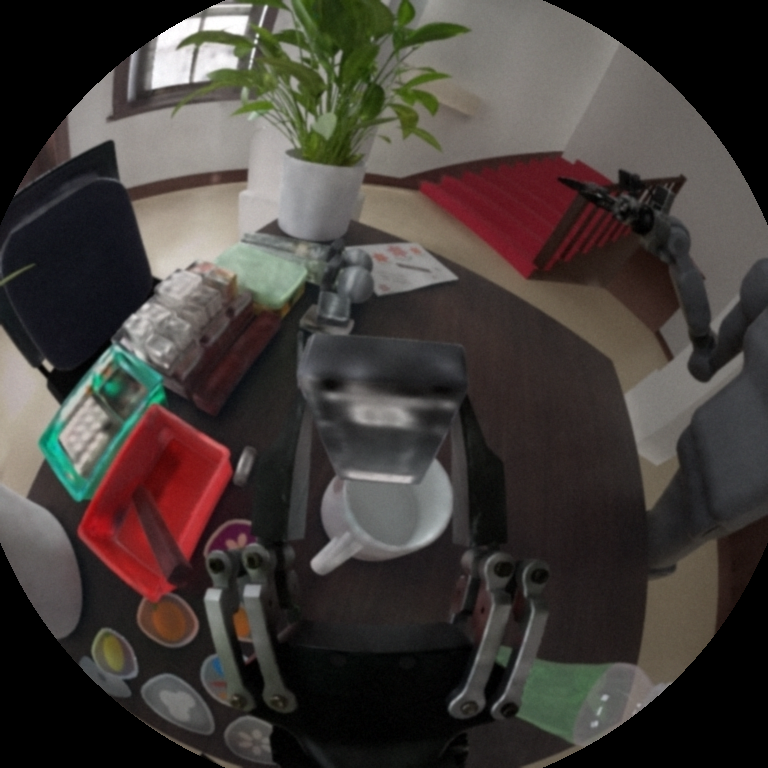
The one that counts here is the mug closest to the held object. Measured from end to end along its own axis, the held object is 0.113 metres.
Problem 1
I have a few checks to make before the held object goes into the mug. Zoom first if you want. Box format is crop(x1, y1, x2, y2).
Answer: crop(280, 270, 700, 690)
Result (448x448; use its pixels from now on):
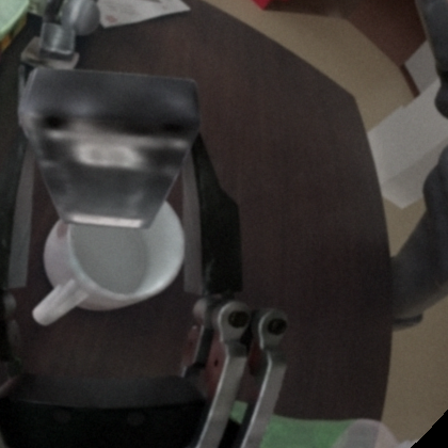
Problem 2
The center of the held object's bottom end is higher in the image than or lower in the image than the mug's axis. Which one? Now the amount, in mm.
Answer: 10.5 mm higher
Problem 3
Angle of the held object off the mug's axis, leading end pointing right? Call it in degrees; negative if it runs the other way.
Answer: 16
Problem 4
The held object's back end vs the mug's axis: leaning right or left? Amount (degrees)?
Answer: 16° left
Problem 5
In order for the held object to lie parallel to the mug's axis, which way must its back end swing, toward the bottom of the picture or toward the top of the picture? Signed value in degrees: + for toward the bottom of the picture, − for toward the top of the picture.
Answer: 1
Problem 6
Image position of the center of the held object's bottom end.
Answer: (107, 214)
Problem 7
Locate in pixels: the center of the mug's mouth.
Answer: (130, 238)
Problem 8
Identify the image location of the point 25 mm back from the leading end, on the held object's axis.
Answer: (107, 200)
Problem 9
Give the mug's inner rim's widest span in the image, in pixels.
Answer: 113
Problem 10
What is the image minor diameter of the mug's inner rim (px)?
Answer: 105
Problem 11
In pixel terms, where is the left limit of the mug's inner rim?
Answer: (72, 234)
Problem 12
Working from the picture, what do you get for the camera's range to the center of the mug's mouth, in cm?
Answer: 20.6 cm
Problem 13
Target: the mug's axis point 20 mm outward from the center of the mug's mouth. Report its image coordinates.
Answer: (141, 231)
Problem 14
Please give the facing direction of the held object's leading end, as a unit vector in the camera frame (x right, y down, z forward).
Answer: [-0.02, 0.58, 0.82]
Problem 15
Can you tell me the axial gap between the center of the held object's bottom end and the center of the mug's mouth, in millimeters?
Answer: 15.4
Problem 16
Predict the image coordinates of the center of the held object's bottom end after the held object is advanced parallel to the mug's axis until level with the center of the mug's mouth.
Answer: (100, 221)
